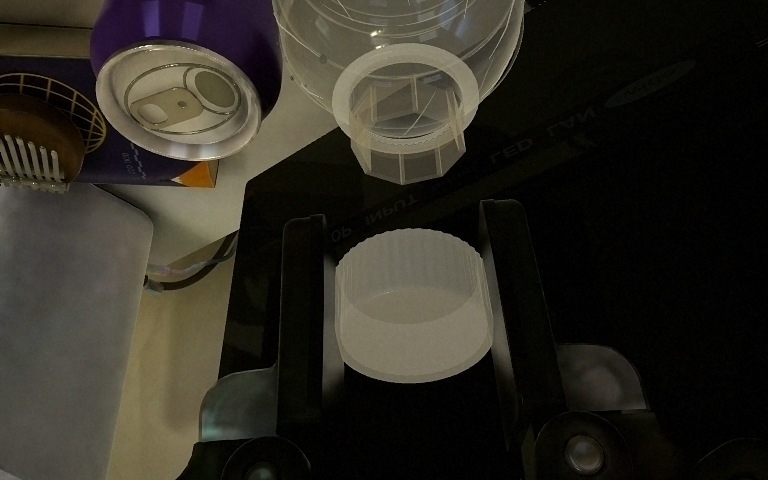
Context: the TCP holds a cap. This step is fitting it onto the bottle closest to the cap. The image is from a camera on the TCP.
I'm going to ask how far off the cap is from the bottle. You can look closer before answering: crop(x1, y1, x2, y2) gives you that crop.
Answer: crop(240, 70, 580, 410)
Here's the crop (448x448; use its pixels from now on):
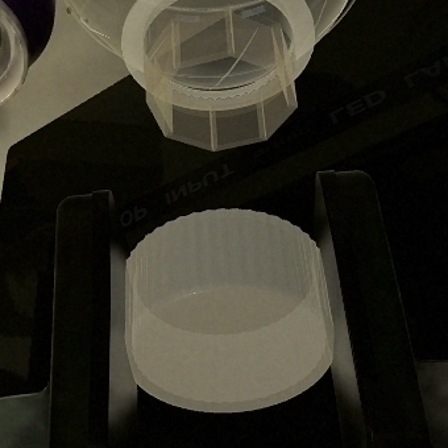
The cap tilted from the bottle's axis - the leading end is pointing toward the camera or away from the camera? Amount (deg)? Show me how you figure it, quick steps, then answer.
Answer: If it were straight, the cap would be seen about 61° from end-on
It's seen about 49° from end-on
Its back end leans 61 - 49 = 12° toward the camera, so its leading end points away from the camera
So: Away, 12°
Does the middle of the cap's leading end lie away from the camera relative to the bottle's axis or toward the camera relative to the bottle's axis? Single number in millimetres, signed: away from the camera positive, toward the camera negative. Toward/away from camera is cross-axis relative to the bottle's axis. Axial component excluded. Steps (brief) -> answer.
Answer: Leading end at (224, 280), bottle at (223, 104)
Gap along the axis ≈ 28.7 mm
Pushed straight on, it lands at (214, 126)
Its miss has a component of 20.9 px away from the camera
Scale that way ≈ 4.1 px/mm
Offset = 20.9 / 4.1 = 5.1 mm
So: 5.1
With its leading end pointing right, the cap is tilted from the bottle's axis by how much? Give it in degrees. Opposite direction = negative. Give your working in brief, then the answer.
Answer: Leading end at (224, 280)
10 mm back along its center line: (228, 336)
If it were straight, that would be at (228, 344)
The difference has a component of 0.7 px right
At about 7.37 px/mm, that's 0.7 / 7.37 = 0.1 mm
Its back end leans asin(0.1 / 10) = 1° that way, so its leading end points left
So: -1
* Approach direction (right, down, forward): [-0.03, -0.84, 0.55]
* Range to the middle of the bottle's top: 13.0 cm
